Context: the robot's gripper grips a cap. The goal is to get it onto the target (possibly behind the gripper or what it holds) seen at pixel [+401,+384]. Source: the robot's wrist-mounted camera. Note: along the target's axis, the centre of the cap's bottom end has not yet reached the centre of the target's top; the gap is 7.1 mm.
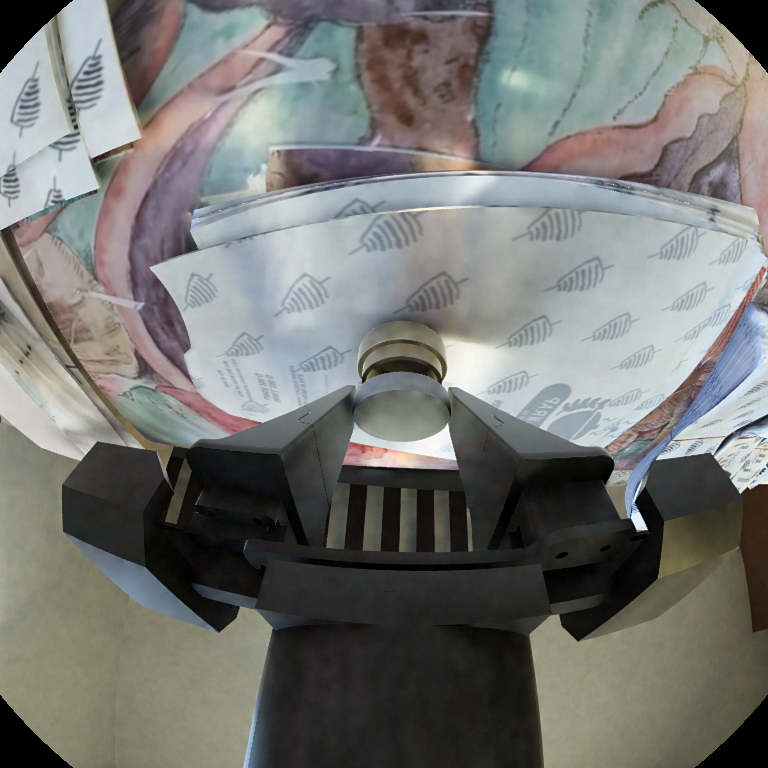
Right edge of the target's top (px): (442, 385)
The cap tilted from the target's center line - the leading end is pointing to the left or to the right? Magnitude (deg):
0 degrees
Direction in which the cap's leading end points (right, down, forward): [0.04, -0.78, 0.62]
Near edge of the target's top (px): (402, 356)
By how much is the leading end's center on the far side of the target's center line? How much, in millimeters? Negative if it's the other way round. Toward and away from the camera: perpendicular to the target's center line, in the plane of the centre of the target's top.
+2.9
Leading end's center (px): (401, 402)
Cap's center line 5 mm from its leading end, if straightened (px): (401, 412)
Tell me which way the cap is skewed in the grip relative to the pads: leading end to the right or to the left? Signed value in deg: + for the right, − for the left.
0
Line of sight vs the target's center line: 51 degrees
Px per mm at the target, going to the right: 2.4
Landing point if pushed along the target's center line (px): (402, 388)
